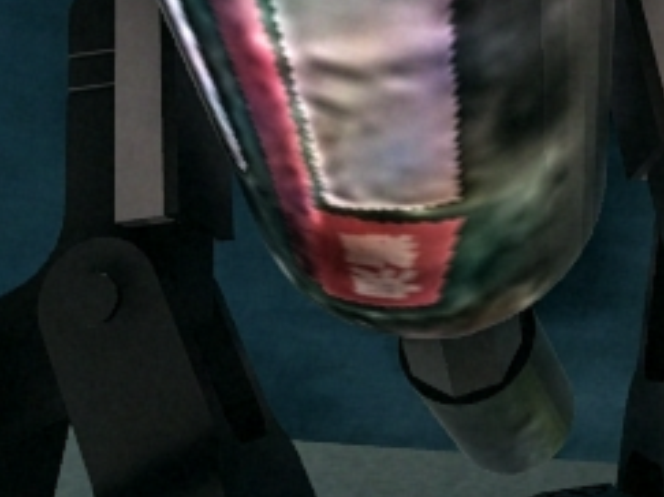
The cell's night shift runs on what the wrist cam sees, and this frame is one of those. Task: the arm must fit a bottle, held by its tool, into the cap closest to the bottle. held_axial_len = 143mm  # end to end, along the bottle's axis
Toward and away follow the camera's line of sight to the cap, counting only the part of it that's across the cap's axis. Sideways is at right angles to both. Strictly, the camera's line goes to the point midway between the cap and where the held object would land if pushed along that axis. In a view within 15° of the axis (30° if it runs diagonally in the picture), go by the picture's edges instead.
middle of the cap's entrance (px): [465, 333]
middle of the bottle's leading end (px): [460, 336]
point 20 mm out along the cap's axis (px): [430, 278]
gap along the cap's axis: 6 mm
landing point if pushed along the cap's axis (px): [469, 350]
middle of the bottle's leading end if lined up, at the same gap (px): [456, 319]

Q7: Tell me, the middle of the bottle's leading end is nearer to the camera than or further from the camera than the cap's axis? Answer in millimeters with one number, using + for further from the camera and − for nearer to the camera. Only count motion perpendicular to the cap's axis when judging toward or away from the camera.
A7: -3

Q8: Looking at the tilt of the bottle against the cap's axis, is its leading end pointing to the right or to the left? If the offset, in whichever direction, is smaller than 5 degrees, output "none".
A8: left

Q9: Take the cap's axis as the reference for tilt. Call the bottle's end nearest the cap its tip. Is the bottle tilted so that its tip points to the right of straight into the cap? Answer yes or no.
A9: no

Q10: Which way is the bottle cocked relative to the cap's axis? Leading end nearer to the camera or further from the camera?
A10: further

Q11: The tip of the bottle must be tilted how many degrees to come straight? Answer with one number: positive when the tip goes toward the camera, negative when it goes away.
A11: +9°
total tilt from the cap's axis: 13 degrees
